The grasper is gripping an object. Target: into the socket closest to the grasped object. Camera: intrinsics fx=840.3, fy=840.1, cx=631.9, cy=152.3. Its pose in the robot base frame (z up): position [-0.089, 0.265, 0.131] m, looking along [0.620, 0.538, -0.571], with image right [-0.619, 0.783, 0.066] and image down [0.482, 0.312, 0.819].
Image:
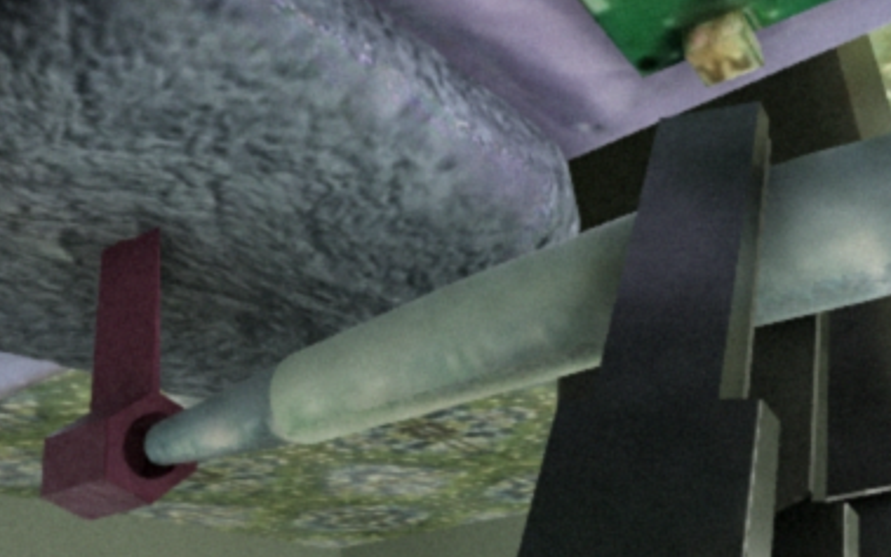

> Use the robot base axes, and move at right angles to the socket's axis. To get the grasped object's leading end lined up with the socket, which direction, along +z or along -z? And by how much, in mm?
0.1 mm -z
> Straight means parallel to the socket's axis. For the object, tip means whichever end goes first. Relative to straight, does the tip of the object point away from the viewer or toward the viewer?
toward
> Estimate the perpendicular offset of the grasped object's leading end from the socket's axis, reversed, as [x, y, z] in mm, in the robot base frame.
[-0.1, -0.1, -0.1]
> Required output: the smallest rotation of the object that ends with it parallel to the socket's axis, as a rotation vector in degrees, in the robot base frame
[1, 2, 4]
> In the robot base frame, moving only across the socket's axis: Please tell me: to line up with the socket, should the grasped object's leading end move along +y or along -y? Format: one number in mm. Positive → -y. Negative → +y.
+0.1
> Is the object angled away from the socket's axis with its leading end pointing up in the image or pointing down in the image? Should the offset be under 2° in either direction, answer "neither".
neither
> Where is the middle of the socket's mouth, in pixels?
[154, 444]
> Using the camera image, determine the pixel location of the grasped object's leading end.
[162, 443]
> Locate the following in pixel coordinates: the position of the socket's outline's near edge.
[123, 454]
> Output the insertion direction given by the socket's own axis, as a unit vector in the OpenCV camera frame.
[-0.87, 0.33, 0.37]
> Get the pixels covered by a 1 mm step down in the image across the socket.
5.3
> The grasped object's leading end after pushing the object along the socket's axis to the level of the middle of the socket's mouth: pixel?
[155, 445]
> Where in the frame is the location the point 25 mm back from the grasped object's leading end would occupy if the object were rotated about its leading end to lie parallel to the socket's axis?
[254, 415]
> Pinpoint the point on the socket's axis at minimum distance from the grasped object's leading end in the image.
[161, 442]
